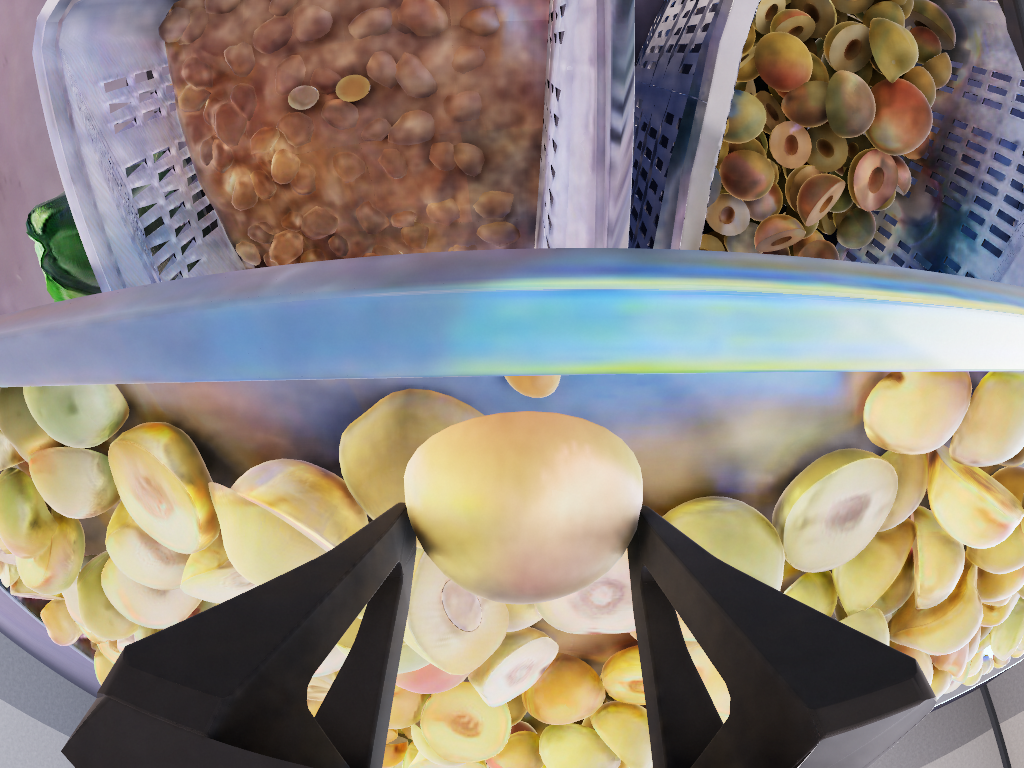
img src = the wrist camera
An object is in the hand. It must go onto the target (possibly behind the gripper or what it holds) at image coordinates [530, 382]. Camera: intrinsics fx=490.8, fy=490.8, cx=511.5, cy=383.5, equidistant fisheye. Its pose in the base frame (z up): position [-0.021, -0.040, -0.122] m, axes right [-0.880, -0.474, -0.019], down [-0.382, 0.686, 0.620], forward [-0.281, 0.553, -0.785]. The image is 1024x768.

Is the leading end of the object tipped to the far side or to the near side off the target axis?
Near side
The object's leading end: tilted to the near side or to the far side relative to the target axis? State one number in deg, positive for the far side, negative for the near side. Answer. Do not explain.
-4.8
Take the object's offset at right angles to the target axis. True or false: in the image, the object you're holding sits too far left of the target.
True
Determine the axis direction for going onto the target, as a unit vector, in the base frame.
[0.00, 0.00, -1.00]
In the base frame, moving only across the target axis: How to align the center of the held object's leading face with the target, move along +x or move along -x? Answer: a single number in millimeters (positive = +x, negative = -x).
-4
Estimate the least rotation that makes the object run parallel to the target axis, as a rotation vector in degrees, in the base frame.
[4, 2, 0]
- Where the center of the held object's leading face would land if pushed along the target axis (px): [524, 372]
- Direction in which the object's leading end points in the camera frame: [0.02, -0.68, 0.73]
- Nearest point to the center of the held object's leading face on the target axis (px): [532, 502]
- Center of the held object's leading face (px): [524, 492]
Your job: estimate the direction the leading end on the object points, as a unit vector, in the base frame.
[0.04, -0.07, -1.00]
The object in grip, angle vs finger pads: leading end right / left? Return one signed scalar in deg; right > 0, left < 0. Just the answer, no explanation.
-0.4
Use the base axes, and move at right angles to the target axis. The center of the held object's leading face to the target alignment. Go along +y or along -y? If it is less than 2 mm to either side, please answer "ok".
+y
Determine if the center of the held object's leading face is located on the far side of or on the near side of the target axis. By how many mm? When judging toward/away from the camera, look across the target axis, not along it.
Near side, 4 mm
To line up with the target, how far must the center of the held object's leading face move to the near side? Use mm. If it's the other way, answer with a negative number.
-4
